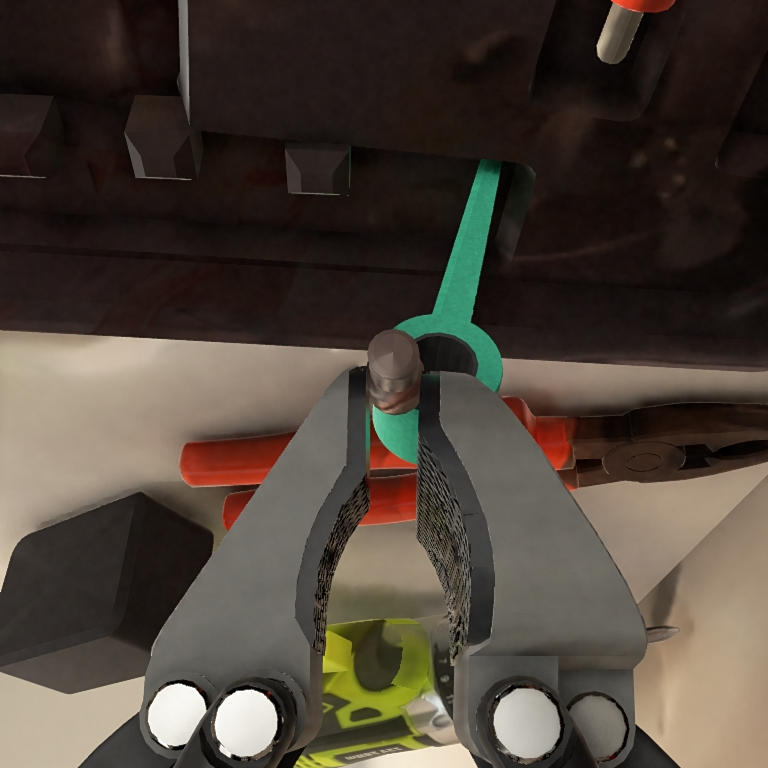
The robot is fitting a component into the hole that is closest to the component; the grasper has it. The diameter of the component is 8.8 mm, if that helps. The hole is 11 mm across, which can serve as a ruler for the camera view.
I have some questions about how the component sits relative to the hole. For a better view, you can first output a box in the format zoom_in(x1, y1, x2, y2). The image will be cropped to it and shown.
zoom_in(260, 200, 600, 540)
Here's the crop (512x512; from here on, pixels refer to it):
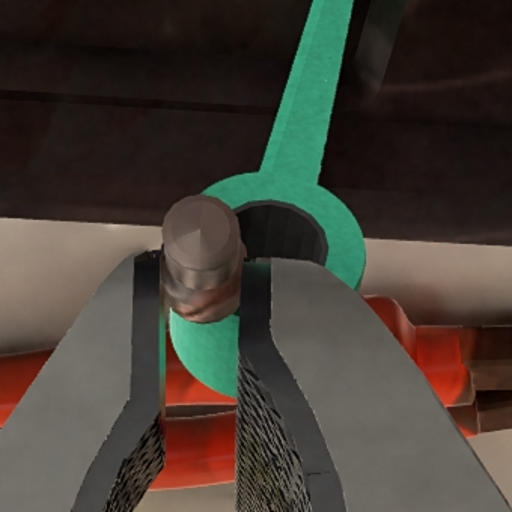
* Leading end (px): (204, 284)
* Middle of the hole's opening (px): (270, 244)
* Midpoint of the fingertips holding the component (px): (203, 229)
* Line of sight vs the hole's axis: 38°
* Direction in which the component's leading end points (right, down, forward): [0.03, 0.25, 0.97]
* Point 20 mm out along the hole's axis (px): (290, 120)
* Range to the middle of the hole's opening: 14.8 cm
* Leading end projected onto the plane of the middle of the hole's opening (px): (203, 293)
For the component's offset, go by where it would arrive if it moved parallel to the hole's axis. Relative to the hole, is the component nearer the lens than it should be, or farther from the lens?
Nearer
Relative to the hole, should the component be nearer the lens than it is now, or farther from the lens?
Farther
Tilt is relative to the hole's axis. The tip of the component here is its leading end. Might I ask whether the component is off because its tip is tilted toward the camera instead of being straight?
No
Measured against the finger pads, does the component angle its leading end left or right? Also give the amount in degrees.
0°
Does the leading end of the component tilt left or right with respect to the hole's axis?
Right
